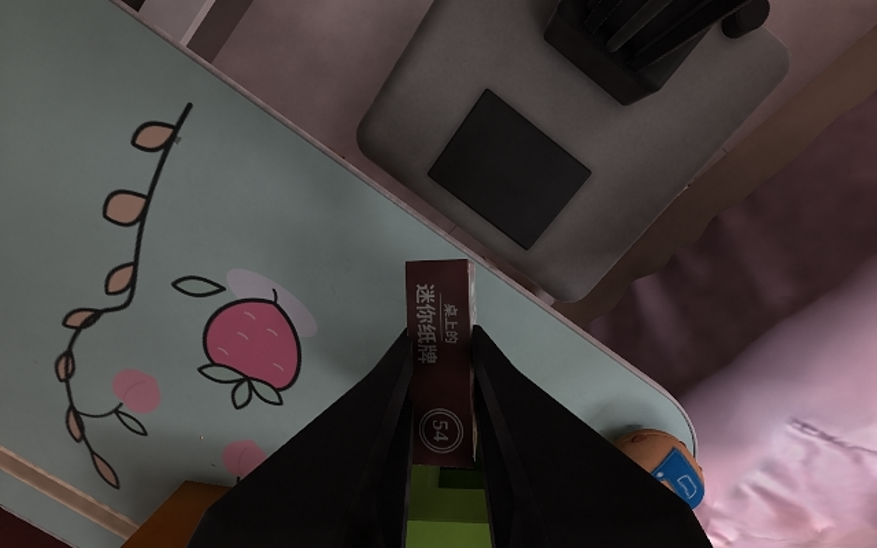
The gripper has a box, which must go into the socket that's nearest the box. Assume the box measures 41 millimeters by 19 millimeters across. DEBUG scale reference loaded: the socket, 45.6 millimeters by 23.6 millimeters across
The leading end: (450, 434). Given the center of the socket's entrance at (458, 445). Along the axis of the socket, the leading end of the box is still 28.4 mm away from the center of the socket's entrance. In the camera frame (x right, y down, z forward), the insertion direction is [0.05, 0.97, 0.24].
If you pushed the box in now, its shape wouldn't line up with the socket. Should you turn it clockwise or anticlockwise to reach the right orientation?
Turn it anticlockwise.
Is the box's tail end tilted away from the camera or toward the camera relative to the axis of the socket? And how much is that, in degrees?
13.6° away
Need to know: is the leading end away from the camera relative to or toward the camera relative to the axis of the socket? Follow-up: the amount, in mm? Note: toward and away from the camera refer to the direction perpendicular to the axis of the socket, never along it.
27.3 mm toward
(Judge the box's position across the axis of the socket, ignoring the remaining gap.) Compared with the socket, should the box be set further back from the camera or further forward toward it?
Further back
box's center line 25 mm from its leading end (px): (448, 364)
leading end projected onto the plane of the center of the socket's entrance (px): (453, 499)
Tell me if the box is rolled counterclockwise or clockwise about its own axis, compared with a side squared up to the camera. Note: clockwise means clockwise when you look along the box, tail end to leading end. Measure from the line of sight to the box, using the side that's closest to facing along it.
clockwise
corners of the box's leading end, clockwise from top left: (433, 410), (479, 411), (474, 469), (410, 465)
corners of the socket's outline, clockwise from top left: (436, 413), (482, 413), (487, 489), (426, 487)
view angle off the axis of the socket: 49.2°
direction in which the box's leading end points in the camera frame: [0.03, 1.00, 0.01]
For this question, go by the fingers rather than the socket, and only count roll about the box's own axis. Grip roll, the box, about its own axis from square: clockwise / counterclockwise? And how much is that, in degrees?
7.9° clockwise
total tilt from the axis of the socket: 13.6°
